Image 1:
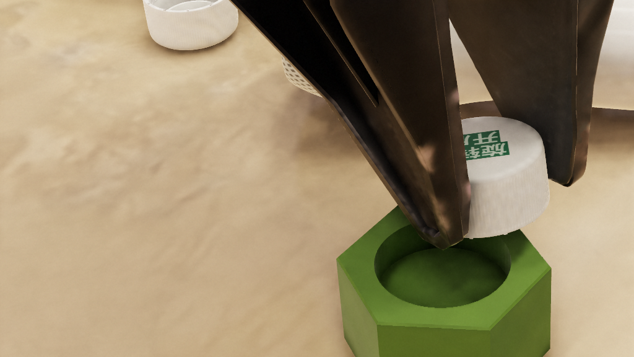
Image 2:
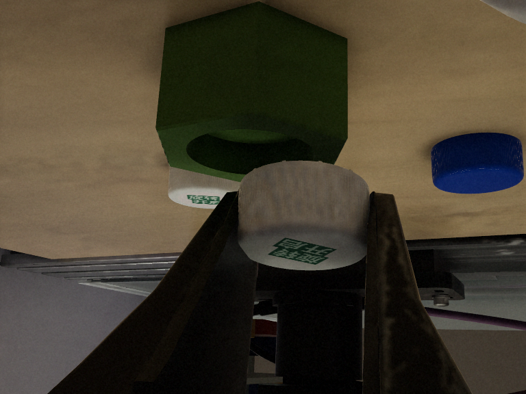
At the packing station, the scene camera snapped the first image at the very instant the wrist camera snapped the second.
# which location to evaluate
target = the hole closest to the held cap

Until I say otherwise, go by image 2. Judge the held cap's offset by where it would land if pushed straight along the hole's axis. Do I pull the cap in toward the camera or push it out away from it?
Push it out away from the camera, 3.3 mm.

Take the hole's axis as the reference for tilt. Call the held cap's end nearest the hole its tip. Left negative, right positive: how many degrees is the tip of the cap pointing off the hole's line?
2°

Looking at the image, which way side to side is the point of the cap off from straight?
Right

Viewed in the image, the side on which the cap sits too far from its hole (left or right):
Right

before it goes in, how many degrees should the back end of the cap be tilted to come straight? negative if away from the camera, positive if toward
-9°
